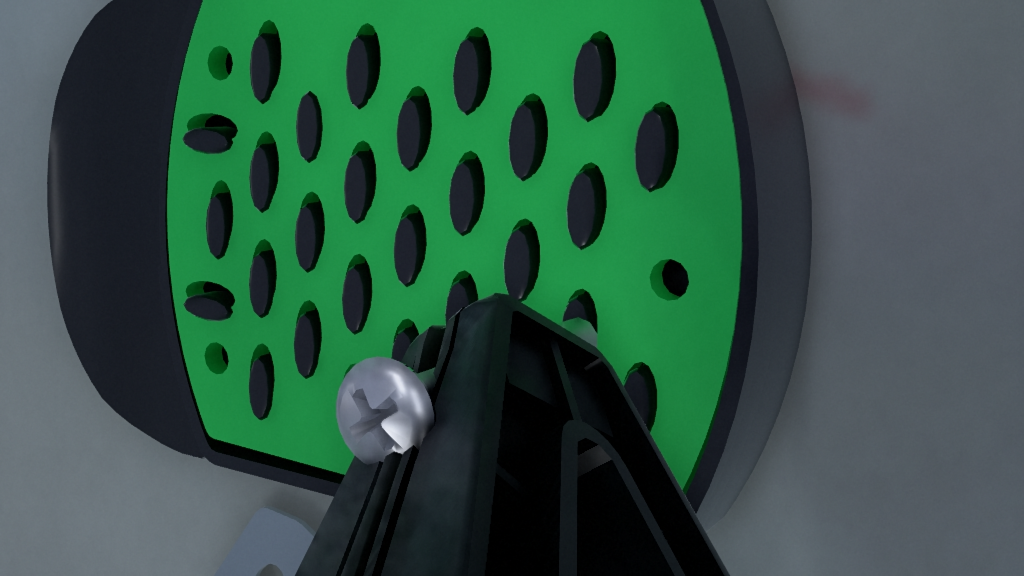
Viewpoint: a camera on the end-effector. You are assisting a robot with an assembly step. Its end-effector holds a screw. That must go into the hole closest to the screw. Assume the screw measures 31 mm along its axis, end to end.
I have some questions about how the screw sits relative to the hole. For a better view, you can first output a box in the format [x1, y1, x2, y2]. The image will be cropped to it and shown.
[320, 90, 760, 530]
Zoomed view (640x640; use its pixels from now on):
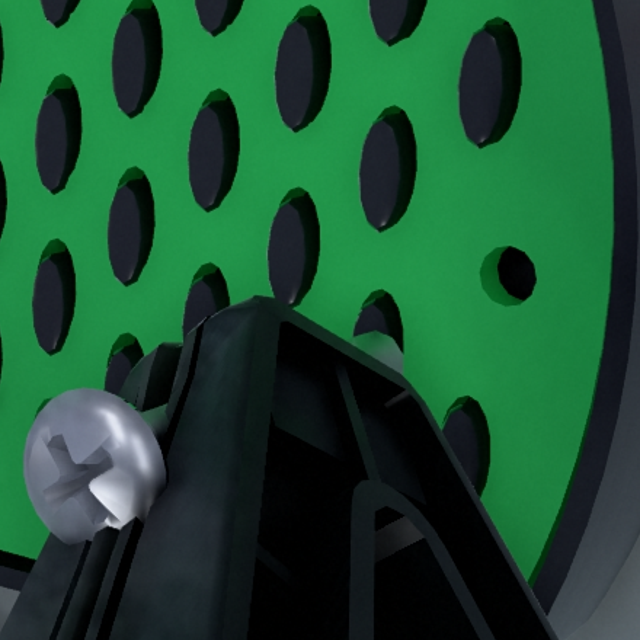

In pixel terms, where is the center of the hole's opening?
[508, 276]

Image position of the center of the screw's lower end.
[375, 361]

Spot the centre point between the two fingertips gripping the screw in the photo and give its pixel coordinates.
[255, 406]

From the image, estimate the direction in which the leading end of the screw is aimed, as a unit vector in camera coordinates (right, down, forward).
[0.49, -0.14, 0.86]

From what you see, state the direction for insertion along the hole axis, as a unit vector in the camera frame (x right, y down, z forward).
[0.51, -0.12, 0.85]

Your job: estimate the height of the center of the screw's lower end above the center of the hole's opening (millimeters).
19.6

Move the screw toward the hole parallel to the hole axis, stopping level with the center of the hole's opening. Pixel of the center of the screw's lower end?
[501, 317]

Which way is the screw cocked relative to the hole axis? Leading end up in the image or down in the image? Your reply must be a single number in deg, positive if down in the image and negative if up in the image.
-1

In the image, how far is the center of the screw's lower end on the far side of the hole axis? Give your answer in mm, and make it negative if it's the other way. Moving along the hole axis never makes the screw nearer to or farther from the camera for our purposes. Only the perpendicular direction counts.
1.5

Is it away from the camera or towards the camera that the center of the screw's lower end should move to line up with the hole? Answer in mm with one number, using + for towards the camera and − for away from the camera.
1.5

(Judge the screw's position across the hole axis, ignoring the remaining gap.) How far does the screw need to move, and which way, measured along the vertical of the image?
2.7 mm toward the top

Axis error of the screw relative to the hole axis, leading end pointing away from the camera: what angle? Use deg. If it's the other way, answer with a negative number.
1

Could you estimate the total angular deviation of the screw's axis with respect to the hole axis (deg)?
1
